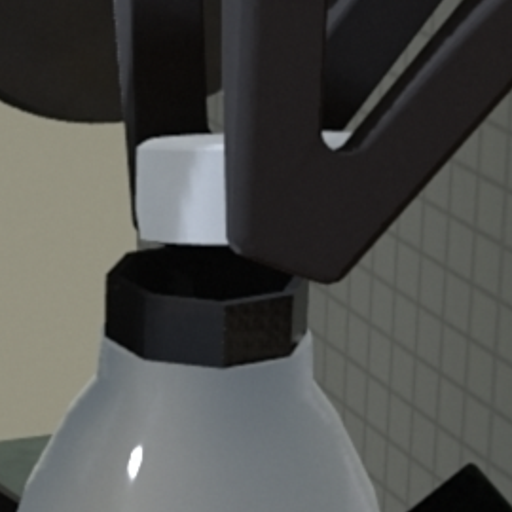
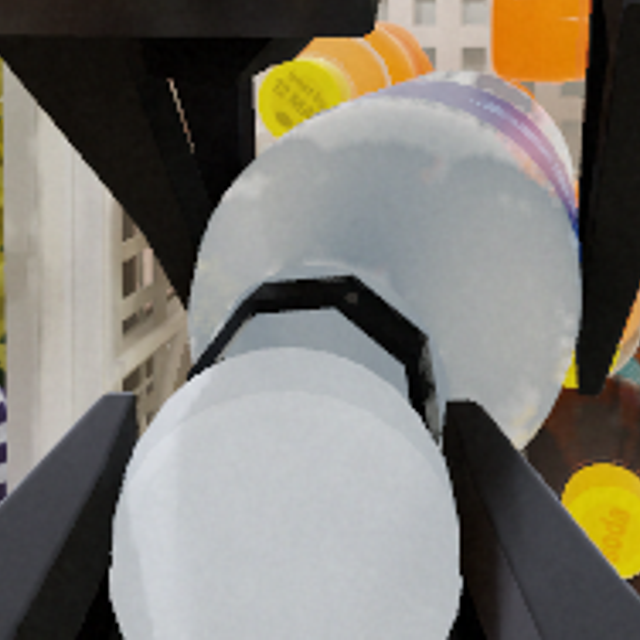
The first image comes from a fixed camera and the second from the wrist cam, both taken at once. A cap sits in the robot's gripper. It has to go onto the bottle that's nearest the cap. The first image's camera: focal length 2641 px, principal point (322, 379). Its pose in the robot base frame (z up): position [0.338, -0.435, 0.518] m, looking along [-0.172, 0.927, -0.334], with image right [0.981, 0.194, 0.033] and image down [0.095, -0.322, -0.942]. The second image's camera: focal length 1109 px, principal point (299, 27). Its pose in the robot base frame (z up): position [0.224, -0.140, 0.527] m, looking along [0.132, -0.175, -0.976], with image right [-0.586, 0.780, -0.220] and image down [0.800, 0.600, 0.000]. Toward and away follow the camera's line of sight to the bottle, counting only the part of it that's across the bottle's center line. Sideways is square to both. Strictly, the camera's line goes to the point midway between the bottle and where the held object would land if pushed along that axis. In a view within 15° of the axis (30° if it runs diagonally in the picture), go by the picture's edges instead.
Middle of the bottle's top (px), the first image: (207, 271)
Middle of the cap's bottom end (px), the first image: (260, 233)
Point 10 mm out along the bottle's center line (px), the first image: (208, 192)
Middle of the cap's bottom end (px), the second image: (287, 504)
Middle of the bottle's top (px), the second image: (306, 417)
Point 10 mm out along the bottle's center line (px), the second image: (282, 456)
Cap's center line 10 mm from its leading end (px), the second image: (285, 560)
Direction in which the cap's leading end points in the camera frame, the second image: [0.01, -0.04, 1.00]
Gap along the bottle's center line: 4.4 mm
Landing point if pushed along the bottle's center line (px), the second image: (298, 485)
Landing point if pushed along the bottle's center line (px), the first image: (259, 267)
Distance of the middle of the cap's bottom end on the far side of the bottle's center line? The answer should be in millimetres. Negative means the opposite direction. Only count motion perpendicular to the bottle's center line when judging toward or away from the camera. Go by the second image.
6.2
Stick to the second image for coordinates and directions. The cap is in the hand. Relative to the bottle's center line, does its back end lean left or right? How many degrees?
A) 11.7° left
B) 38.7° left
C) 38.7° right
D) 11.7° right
D
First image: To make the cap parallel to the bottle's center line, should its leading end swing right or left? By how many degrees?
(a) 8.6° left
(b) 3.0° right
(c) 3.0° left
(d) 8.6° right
c
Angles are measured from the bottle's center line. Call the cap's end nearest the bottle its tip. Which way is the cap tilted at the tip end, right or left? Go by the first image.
Right
